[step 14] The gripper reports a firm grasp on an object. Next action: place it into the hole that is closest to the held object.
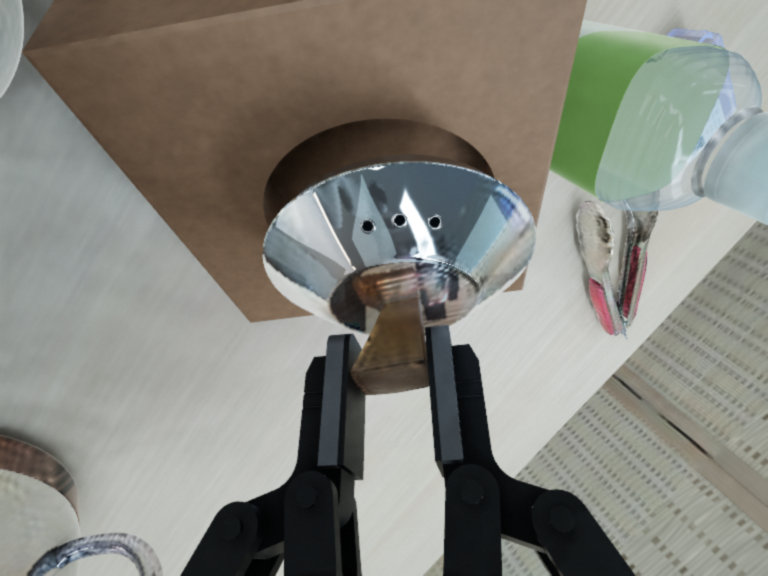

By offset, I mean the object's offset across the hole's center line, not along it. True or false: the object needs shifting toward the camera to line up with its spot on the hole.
False
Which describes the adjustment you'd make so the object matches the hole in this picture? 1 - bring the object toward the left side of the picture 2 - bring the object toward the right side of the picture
1
